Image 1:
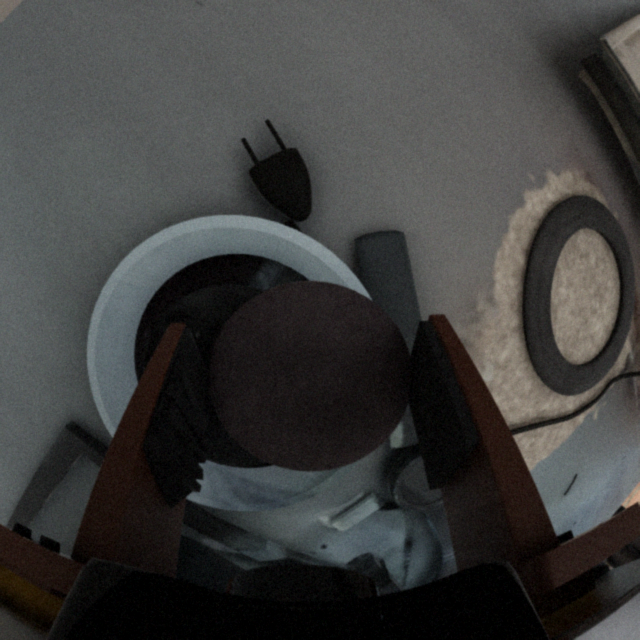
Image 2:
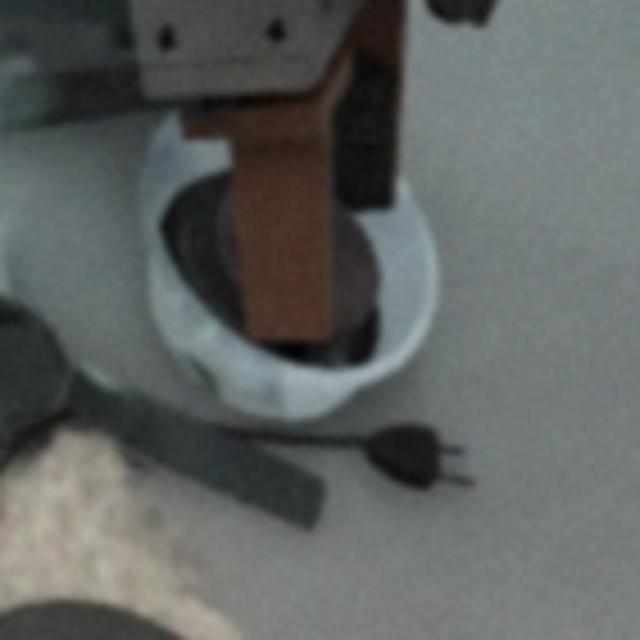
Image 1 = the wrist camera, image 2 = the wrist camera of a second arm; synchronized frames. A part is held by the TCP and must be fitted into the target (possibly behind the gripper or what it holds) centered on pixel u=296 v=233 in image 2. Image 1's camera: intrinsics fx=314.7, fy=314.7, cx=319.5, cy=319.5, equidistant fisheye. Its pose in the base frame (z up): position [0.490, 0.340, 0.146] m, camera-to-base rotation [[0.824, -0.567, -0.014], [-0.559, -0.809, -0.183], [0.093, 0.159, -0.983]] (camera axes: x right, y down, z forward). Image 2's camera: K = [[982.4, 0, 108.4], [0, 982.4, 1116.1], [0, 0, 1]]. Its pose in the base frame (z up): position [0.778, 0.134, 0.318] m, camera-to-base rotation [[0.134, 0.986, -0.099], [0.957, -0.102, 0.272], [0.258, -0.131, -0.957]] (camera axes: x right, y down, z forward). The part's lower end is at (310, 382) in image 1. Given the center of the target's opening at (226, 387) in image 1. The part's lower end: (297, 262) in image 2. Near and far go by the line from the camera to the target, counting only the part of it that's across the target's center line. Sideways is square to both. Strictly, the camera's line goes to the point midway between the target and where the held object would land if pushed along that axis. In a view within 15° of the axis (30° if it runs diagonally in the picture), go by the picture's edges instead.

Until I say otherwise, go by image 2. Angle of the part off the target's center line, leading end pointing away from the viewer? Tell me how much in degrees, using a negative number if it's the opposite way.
-3.8

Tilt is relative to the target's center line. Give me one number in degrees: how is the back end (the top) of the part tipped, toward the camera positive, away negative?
-3.8°

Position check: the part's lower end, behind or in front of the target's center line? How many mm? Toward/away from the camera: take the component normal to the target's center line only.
in front, 27.8 mm

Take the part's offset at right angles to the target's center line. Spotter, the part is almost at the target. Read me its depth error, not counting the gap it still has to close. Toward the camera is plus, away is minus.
+27.8 mm
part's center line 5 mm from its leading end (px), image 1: (310, 389)
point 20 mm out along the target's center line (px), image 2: (322, 173)
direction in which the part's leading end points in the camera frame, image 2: [-0.28, 0.19, 0.94]
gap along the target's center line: 12.7 mm
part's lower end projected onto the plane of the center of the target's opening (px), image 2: (280, 297)
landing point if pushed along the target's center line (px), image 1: (307, 368)

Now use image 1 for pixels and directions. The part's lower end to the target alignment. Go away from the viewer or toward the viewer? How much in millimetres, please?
away, 12.5 mm

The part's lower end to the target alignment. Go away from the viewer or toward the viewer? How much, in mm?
away, 12.5 mm

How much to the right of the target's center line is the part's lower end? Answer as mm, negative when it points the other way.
25.2
